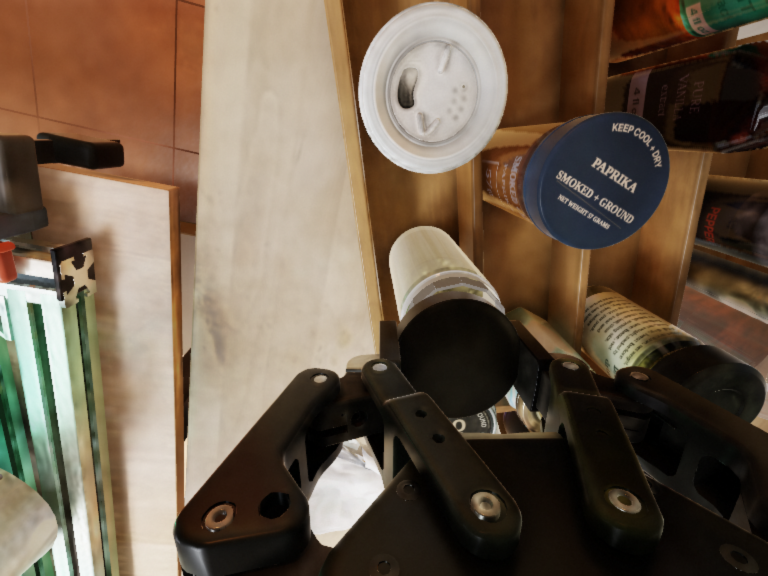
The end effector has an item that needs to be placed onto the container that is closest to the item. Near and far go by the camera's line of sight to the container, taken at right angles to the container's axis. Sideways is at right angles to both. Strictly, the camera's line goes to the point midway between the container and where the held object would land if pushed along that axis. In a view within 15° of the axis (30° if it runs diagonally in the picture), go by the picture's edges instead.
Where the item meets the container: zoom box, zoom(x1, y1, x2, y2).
zoom(350, 190, 580, 420)
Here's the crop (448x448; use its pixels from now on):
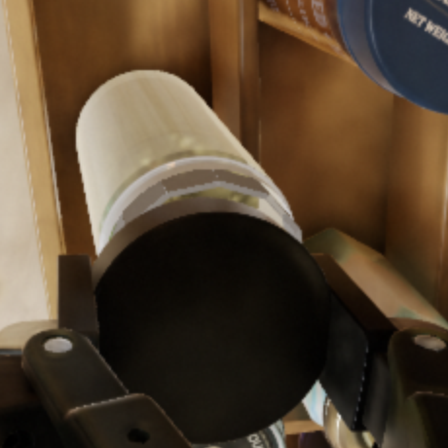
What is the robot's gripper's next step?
Tilt the item's rear end 3 degrees to the left and 8 degrees further from the camera, pivoting on its leading end. Shift the item 5 mm to the right and 3 mm nearer to the camera. Then slide it straight on.
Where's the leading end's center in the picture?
x=197, y=309
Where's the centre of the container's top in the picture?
x=207, y=273
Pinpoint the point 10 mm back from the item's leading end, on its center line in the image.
x=208, y=329
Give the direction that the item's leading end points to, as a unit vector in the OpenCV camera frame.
[-0.04, -0.23, 0.97]
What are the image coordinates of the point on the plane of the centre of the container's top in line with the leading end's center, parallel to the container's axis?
x=190, y=292
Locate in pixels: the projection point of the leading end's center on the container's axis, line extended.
x=215, y=290
